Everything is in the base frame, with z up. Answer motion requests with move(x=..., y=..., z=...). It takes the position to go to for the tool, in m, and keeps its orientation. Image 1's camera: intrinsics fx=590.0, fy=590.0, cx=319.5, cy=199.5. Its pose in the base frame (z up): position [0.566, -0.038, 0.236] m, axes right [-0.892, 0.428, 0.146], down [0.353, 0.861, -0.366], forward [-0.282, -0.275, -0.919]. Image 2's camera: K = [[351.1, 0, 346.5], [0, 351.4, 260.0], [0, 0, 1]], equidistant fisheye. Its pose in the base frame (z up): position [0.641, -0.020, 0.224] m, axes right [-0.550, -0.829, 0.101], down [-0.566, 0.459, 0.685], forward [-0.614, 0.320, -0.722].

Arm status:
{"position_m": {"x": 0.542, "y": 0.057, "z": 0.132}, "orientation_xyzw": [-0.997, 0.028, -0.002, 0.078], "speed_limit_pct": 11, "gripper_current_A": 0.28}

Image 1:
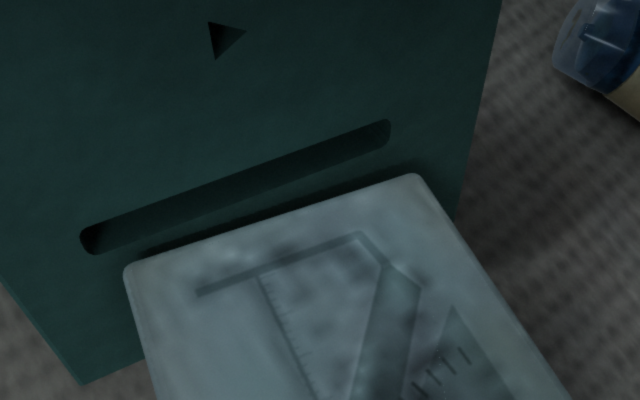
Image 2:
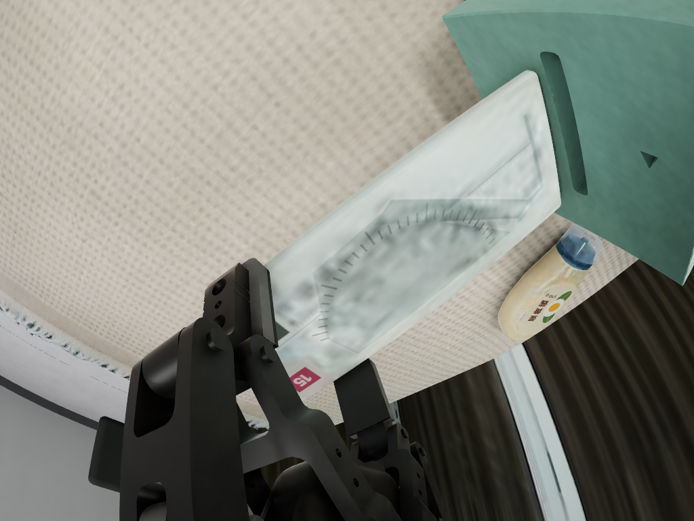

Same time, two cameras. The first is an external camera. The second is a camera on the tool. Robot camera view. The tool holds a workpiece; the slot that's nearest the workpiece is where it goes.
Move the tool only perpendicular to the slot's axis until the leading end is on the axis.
move(x=0.546, y=0.054, z=0.139)
